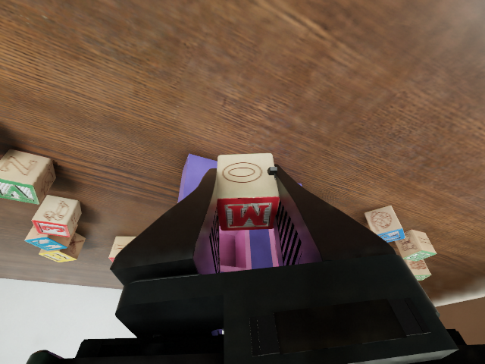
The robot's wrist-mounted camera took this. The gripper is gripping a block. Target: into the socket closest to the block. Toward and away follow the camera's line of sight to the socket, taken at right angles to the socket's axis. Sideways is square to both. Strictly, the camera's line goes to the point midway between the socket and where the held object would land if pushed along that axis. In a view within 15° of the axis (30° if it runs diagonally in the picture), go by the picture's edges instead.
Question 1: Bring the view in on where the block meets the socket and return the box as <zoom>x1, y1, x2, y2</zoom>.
<zoom>150, 180, 290, 320</zoom>
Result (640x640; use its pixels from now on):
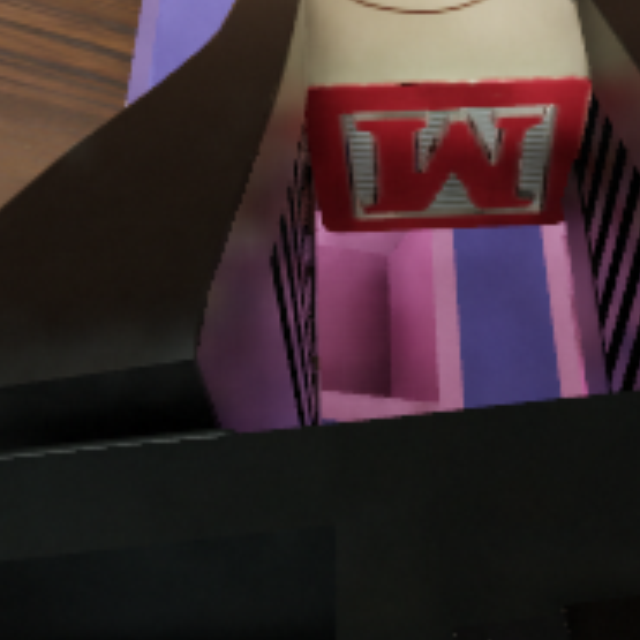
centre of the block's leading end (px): (441, 128)
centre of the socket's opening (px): (338, 286)
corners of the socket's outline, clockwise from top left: (243, 176), (430, 209), (439, 403), (228, 380)
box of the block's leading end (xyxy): [323, 34, 569, 235]
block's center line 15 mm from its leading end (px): (440, 57)
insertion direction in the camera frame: [-0.41, 0.58, 0.70]

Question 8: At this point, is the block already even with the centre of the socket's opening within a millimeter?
no
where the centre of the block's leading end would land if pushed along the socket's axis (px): (339, 250)
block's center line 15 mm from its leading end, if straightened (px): (493, 65)

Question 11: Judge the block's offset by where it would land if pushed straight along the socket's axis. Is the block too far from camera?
Yes

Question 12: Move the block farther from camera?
No

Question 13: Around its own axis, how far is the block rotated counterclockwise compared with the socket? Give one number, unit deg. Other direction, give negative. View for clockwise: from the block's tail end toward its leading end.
-1

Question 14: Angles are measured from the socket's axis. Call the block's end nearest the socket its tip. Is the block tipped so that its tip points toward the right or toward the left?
Its tip points toward the right.
